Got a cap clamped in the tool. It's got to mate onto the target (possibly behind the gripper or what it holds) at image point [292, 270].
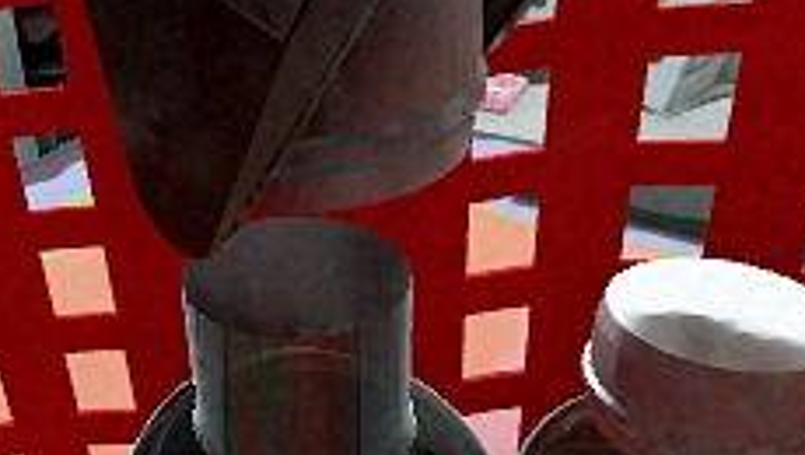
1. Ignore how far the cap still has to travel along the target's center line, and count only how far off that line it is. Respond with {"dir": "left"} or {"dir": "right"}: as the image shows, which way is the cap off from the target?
{"dir": "right"}

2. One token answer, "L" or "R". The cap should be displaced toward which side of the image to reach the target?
L

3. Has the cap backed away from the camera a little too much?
Yes

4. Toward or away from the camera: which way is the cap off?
Away from the camera
